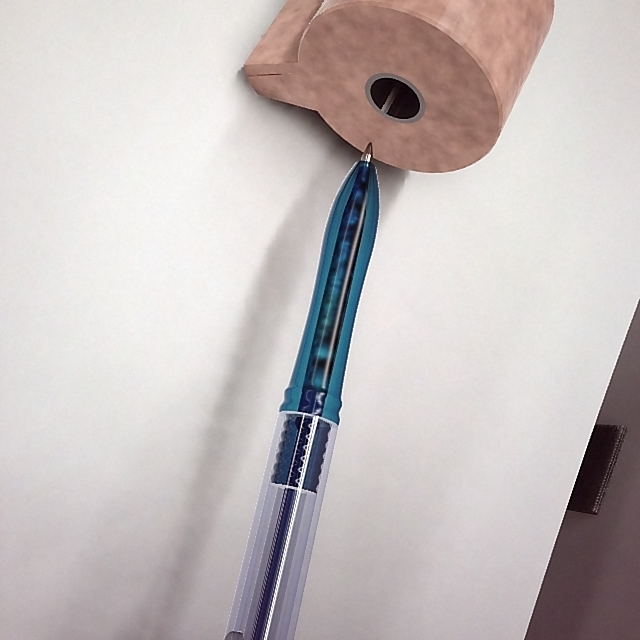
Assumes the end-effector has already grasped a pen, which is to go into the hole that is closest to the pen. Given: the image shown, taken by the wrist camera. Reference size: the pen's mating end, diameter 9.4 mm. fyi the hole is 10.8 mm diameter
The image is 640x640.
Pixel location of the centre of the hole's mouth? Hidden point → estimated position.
(394, 99)
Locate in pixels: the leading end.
(370, 142)
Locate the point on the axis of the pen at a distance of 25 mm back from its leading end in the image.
(345, 256)
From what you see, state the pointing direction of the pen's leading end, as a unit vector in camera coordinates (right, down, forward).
[0.21, -0.92, 0.33]
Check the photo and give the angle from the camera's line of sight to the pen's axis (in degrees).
56
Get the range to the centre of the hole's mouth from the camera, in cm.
14.7 cm
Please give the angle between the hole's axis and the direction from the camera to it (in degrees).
51
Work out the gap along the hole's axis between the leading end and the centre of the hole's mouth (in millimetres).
11.6
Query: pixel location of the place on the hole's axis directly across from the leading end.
(371, 141)
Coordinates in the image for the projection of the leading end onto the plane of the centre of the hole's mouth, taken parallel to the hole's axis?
(394, 100)
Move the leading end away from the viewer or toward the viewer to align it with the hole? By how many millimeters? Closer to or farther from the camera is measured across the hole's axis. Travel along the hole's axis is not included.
0.3 mm toward
